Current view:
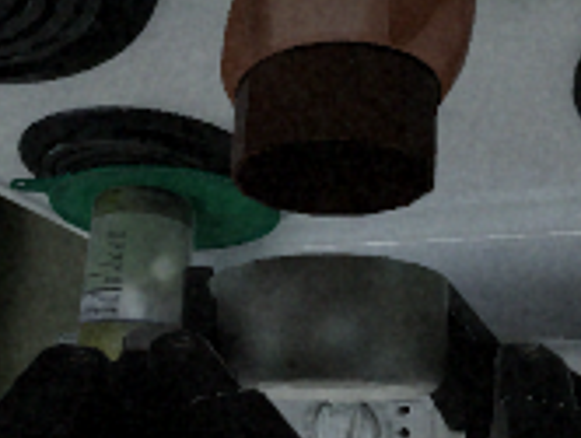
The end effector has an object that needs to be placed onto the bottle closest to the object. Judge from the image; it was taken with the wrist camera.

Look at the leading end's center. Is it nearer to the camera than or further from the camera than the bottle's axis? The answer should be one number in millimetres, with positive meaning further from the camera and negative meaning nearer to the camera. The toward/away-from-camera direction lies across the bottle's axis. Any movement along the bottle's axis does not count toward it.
+3.0
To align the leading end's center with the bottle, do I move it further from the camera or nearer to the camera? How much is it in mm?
nearer, 3.0 mm
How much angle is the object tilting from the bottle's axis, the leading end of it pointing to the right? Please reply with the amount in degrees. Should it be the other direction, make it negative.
-3
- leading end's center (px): (323, 288)
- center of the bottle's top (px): (330, 183)
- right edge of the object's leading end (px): (446, 288)
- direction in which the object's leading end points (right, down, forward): [0.05, -0.97, 0.23]
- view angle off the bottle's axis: 67°
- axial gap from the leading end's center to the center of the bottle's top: 24.8 mm
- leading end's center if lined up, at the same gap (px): (323, 284)
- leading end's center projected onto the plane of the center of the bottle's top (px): (330, 187)
